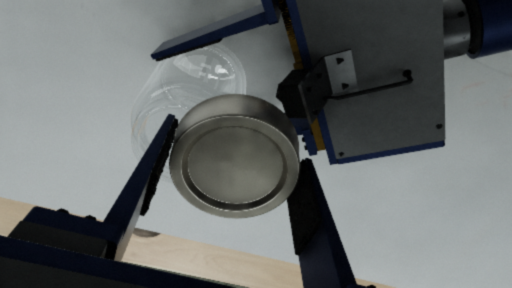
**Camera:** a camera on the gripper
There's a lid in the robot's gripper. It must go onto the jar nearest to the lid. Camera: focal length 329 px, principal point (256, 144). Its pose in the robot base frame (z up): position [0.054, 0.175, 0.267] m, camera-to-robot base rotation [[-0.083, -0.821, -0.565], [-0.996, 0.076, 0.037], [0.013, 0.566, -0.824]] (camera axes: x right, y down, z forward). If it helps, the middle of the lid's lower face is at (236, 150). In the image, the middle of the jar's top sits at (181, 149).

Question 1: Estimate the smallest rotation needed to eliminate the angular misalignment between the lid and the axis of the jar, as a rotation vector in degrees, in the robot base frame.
[0, -2, 0]
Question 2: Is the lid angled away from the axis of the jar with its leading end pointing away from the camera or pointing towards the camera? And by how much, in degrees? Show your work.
If it were straight, the lid would be seen about 36° from end-on
It's seen about 34° from end-on
Its back end leans 36 - 34 = 2° towards the camera, so its leading end points away from the camera
Answer: 2° away
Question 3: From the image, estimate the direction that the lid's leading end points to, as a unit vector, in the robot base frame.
[-0.03, 0.00, -1.00]
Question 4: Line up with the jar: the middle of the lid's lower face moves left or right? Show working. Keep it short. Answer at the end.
Leading end at (236, 150), jar at (181, 149)
Gap along the axis ≈ 6.1 mm
Pushed straight on, it lands at (236, 145)
Its miss has a component of 53.7 px right
Scale that way ≈ 1.66 px/mm
Offset = 53.7 / 1.66 = 32.3 mm
Answer: Left
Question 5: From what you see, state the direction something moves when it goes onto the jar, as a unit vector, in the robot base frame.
[0.00, 0.00, -1.00]
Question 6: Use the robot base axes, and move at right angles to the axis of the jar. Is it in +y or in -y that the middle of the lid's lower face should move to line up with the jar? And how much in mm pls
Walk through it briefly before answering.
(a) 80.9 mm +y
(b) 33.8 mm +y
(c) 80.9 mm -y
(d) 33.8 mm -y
Move right ≈ -32.3 mm, along [-0.30, -0.95, 0.00]
Move away from the camera ≈ 10.3 mm, along [-0.95, 0.30, 0.00]
y: -32.3 × -0.95 + 10.3 × 0.3 = 33.8 mm
Answer: b
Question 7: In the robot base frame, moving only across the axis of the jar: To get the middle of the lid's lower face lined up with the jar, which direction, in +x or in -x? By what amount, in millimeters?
0.0 mm
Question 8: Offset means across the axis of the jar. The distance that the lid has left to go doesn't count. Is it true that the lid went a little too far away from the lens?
No
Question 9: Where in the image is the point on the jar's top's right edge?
(231, 157)
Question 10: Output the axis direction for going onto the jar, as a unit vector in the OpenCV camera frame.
[-0.01, -0.57, 0.82]
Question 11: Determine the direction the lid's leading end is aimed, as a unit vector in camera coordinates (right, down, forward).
[-0.01, -0.54, 0.84]
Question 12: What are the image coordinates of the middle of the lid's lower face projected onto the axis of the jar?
(179, 155)
